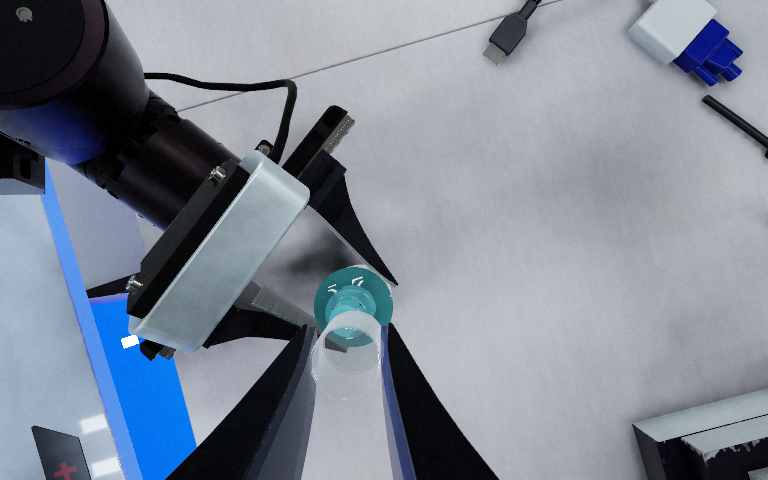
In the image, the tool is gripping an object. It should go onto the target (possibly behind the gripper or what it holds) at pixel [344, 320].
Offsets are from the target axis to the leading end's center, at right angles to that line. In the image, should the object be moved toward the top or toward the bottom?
Bottom
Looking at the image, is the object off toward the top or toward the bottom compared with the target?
It's off toward the top of the image.
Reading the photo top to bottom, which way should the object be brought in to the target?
Toward the bottom
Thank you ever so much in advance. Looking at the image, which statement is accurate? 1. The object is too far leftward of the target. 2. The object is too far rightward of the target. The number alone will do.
2
